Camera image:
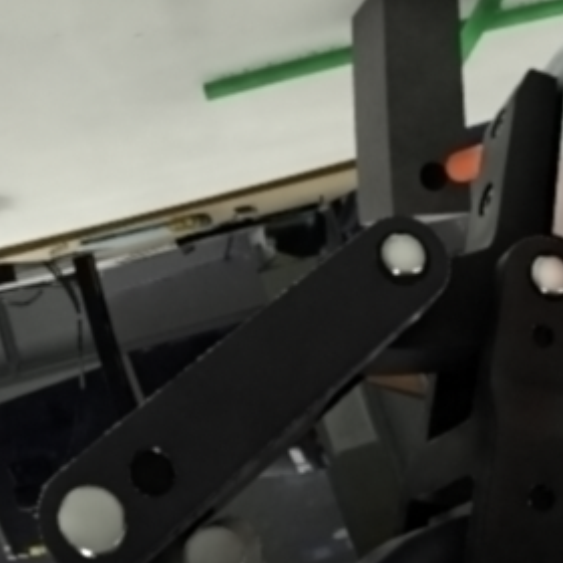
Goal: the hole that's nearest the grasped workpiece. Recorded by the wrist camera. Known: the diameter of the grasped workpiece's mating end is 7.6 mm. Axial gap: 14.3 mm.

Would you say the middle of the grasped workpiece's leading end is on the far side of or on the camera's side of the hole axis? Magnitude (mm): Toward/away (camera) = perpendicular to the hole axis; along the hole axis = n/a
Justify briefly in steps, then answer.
Leading end at (460, 166), hole at (433, 176)
Gap along the axis ≈ 14.3 mm
Pushed straight in, it lands at (443, 172)
Its miss has a component of 10.5 px away from the camera
Scale that way ≈ 3.33 px/mm
Offset = 10.5 / 3.33 = 3.2 mm
Final answer: Far side, 3.2 mm
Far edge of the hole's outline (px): (446, 171)
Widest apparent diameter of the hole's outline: 30 px
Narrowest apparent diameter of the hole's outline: 28 px
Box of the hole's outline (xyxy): [419, 161, 447, 191]
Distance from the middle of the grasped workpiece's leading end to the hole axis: 3.2 mm
